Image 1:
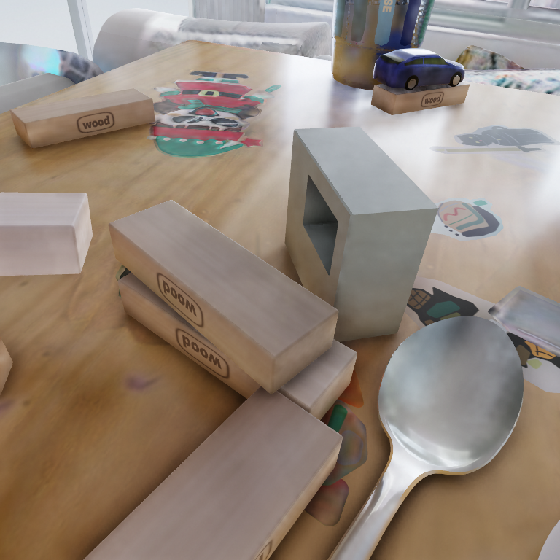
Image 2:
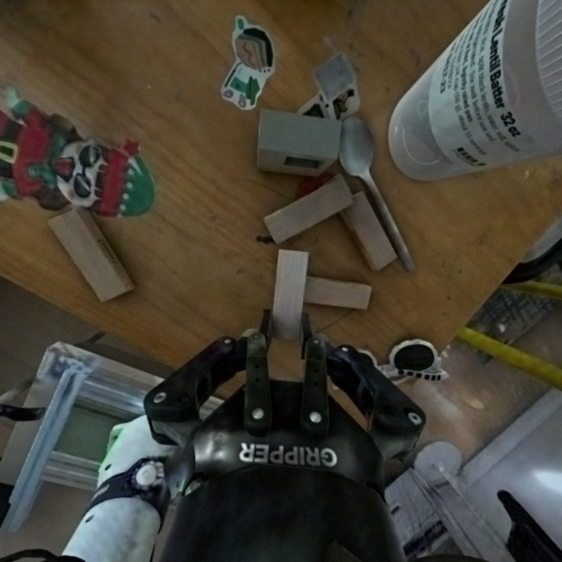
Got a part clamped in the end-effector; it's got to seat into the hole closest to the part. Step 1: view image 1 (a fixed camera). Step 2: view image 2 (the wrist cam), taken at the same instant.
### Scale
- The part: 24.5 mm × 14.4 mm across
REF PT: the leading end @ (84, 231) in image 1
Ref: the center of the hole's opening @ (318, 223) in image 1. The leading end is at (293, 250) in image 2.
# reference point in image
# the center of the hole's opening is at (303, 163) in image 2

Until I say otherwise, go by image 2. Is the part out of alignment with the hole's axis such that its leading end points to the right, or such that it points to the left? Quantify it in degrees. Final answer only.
Right, 1°
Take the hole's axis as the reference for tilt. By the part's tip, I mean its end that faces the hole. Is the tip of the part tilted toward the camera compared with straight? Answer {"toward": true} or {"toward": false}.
{"toward": false}
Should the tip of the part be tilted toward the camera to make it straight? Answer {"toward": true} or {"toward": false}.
{"toward": true}
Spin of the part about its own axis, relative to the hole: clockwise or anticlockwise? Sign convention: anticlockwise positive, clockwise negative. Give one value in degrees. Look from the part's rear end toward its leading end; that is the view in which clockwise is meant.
9
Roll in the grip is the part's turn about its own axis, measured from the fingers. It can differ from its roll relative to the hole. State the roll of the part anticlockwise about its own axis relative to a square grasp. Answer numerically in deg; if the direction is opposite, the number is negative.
0
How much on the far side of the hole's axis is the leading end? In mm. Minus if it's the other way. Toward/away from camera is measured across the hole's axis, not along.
-2.8
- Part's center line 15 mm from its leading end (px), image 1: (26, 231)
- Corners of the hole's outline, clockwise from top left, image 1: (308, 173), (338, 222), (329, 276), (302, 224)
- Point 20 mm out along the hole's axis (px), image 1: (256, 228)
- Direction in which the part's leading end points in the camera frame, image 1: [0.97, -0.03, 0.23]
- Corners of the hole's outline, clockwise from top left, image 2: (287, 156), (325, 161), (317, 169), (283, 164)
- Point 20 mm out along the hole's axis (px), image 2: (301, 189)
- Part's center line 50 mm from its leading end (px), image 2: (287, 308)
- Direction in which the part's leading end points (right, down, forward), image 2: [0.10, -0.99, -0.12]
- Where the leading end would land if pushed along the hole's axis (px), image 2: (301, 161)
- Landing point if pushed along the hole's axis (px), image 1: (316, 213)
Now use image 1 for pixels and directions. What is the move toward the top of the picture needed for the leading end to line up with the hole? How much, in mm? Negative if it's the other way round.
-3.3
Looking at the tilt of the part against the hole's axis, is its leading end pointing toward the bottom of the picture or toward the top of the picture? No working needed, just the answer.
Down
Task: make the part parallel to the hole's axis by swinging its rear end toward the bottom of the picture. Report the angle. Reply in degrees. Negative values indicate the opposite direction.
4
